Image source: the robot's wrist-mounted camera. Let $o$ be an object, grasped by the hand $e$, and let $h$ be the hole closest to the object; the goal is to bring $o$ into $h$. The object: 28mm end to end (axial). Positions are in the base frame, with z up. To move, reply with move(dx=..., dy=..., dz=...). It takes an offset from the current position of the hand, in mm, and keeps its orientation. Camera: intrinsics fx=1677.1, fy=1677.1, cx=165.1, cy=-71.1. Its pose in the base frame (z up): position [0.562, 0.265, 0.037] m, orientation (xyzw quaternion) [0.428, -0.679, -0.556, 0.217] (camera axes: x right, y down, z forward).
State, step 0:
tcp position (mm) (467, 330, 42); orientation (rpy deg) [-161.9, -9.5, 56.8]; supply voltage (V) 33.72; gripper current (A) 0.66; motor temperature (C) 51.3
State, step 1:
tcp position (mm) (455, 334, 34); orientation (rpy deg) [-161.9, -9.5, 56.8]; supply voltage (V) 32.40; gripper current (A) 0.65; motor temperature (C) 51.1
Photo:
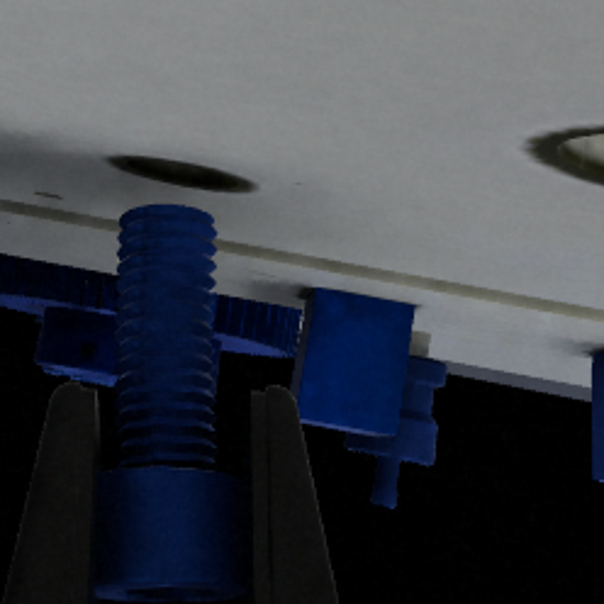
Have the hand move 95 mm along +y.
move(dx=0, dy=95, dz=0)
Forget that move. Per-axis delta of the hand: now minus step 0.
(-12, 4, -8)
